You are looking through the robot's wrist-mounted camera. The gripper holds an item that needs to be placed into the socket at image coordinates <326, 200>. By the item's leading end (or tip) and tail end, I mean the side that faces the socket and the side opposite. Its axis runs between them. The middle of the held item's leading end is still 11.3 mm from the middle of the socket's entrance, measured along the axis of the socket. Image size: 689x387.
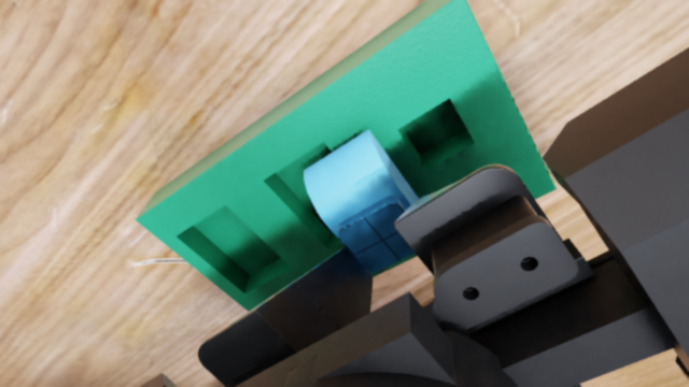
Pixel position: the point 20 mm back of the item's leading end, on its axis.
(371, 220)
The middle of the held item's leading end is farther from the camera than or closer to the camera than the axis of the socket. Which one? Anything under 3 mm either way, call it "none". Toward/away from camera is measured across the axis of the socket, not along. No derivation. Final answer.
Closer
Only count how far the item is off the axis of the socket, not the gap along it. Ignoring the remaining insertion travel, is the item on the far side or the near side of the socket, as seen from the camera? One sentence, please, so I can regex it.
It is on the near side.
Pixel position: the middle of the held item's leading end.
(368, 191)
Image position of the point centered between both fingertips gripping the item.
(396, 224)
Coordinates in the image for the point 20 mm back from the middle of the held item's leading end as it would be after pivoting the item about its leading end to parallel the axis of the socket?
(370, 220)
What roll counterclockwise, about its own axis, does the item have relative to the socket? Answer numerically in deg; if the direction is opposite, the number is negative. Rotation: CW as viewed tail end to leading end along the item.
0
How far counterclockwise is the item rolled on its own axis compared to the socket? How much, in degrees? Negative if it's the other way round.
0
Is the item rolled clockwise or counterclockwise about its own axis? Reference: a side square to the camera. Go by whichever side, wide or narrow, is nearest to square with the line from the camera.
Counterclockwise
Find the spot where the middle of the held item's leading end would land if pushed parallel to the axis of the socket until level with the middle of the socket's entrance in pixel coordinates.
(366, 177)
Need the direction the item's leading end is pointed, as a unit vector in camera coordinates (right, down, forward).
[-0.01, -0.55, 0.83]
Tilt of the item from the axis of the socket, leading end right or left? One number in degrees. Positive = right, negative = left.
-1
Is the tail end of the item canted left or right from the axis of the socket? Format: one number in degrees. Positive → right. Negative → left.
1
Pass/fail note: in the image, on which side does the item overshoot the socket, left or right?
Right
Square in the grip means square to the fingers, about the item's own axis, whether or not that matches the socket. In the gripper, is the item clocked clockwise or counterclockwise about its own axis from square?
Clockwise
